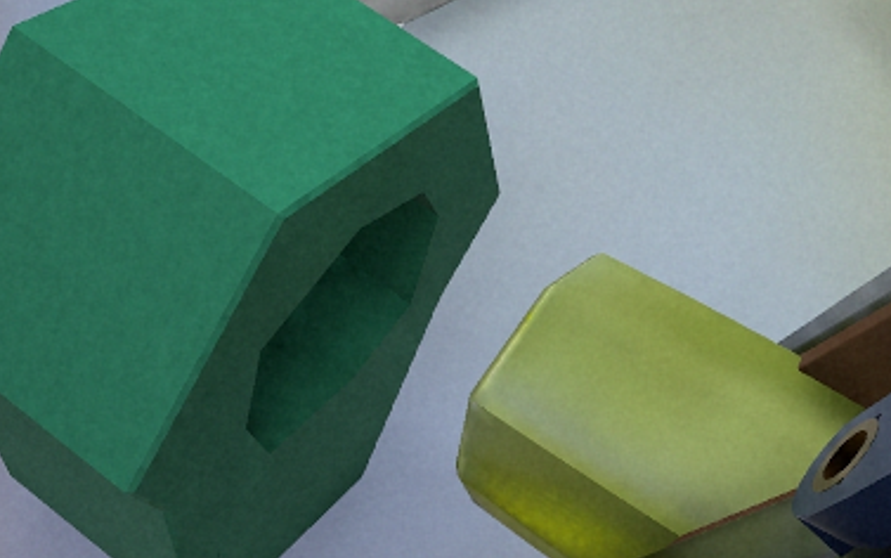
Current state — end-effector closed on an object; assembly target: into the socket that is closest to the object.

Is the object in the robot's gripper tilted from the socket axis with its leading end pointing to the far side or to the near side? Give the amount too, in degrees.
far side, 6°

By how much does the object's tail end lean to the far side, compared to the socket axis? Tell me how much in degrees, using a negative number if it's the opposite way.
-6

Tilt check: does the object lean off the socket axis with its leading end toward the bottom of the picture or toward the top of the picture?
down

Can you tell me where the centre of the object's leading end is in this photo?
x=531, y=368

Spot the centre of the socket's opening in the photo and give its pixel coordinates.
x=346, y=319

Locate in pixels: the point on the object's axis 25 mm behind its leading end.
x=718, y=488

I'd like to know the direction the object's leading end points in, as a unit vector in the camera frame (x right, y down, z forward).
[-0.83, -0.47, 0.31]

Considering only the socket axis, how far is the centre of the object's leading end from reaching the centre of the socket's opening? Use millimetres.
21.5 mm

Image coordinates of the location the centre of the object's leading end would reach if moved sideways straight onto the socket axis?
x=493, y=424

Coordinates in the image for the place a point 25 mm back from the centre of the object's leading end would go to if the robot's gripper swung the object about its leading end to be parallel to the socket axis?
x=714, y=497

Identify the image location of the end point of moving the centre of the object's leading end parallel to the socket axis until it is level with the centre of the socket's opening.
x=384, y=264
